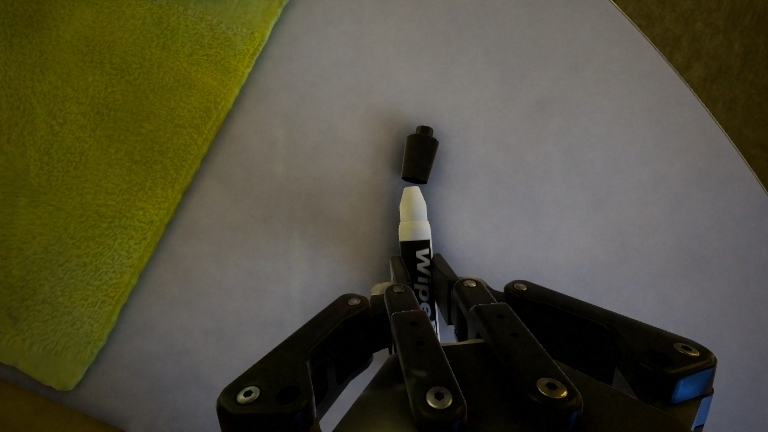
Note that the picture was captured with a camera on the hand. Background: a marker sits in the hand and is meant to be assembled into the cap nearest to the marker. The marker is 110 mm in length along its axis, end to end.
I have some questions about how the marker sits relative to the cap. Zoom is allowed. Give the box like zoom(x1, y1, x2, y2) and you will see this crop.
zoom(330, 150, 460, 280)
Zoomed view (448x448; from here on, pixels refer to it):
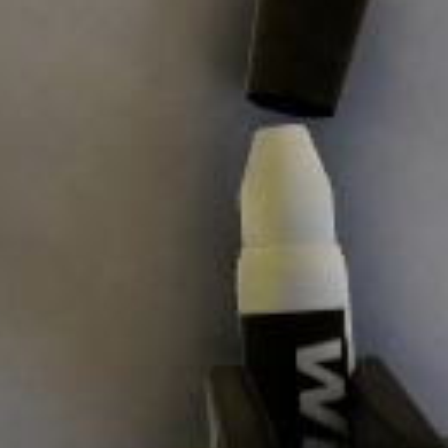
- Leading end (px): (281, 129)
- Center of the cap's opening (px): (290, 103)
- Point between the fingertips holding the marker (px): (294, 415)
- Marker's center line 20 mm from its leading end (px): (289, 256)
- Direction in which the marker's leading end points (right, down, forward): [-0.06, -1.00, 0.07]
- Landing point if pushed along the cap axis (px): (287, 97)
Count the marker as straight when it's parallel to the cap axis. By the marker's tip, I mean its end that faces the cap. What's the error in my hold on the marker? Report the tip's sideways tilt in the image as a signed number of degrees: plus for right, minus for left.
-16°
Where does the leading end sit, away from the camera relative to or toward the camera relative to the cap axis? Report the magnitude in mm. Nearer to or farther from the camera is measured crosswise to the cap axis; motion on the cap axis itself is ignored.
Hard to tell from this view: probably between 8.0 mm toward and 2.0 mm away. A closer look or another angle would help.
